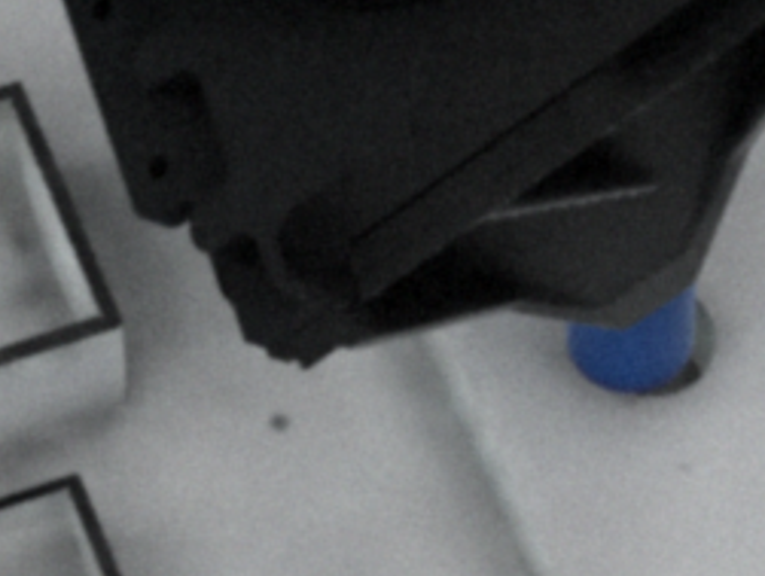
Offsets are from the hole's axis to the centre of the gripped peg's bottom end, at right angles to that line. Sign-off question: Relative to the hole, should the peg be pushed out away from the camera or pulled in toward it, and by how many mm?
Out away from the camera, 2.5 mm
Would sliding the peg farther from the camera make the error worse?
No
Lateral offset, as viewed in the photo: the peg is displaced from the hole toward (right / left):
Left
